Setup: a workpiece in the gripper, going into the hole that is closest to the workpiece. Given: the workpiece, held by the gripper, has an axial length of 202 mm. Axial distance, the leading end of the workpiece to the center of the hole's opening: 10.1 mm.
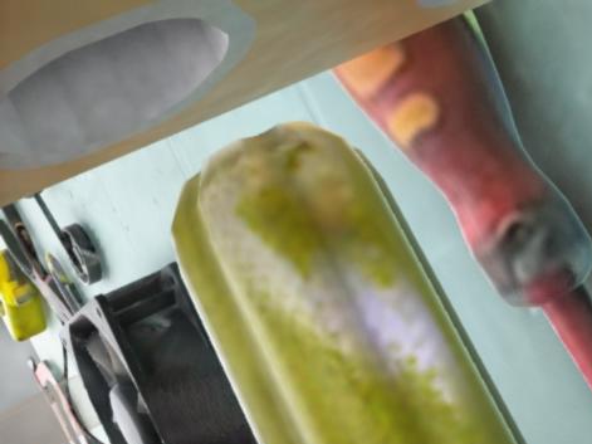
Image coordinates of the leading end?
(251, 164)
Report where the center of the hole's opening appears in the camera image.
(113, 93)
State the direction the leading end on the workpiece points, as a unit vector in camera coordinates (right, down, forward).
[-0.45, -0.87, 0.23]
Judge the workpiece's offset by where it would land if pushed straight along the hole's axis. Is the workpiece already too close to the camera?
No
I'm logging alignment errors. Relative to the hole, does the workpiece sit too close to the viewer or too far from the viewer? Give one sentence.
It sits too far from the viewer.
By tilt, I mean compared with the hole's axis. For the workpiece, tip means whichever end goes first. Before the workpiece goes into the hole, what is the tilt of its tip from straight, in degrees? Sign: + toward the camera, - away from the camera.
-9°
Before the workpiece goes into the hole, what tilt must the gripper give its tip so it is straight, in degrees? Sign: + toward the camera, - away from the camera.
+9°
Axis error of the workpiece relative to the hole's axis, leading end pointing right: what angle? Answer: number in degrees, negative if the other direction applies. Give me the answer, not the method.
1
